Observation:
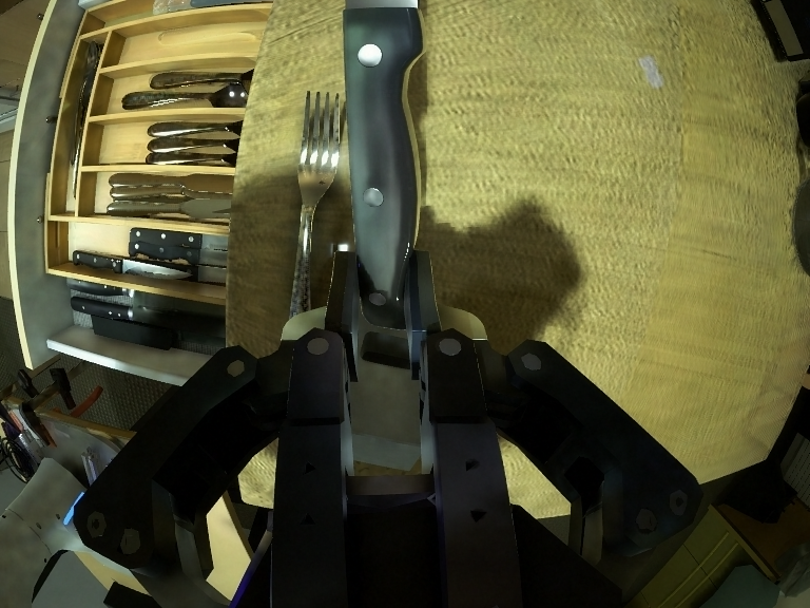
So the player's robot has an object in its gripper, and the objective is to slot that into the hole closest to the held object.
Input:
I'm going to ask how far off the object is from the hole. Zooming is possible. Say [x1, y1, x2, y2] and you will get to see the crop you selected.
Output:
[230, 110, 540, 420]
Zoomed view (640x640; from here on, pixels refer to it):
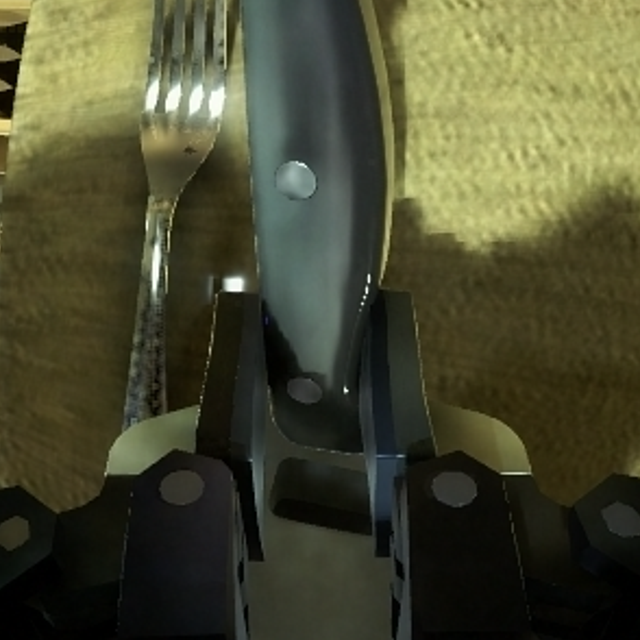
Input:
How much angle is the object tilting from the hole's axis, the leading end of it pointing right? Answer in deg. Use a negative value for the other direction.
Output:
8.2
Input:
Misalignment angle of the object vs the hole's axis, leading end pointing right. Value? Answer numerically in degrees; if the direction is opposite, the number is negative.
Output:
8.2
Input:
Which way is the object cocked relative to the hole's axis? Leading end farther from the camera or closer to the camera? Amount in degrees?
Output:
4.0° closer
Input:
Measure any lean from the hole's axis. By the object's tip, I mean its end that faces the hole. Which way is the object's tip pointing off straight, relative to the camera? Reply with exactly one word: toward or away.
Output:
toward
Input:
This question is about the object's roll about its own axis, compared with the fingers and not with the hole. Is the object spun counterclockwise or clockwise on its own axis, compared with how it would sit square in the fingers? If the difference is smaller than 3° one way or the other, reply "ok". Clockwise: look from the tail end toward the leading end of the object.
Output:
clockwise
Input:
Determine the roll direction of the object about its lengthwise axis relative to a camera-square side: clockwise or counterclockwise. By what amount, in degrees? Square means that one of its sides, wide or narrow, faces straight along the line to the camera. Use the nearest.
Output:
13.1° clockwise
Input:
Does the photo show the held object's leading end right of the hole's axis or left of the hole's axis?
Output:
left
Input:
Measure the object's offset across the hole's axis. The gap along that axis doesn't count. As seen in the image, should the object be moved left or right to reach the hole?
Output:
Right
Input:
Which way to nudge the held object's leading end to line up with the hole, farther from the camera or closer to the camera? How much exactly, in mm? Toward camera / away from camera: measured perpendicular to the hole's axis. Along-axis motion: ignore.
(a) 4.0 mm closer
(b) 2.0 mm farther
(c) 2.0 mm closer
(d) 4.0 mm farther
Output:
c
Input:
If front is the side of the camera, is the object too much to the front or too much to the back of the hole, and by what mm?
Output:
Too much to the back, 2.0 mm.
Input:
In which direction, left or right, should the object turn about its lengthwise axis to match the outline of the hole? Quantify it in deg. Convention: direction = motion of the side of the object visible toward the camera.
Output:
2.3° right
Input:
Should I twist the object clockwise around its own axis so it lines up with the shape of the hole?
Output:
no
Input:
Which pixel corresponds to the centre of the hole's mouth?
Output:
[333, 496]
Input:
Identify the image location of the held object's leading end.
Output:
[333, 435]
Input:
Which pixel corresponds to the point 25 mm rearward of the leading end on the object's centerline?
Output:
[330, 332]
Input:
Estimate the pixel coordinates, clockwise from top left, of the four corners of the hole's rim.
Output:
[280, 454], [397, 478], [388, 540], [264, 514]
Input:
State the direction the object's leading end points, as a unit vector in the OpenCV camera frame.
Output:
[-0.01, 0.71, 0.70]
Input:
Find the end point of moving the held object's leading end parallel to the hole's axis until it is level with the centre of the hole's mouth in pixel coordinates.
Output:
[323, 486]
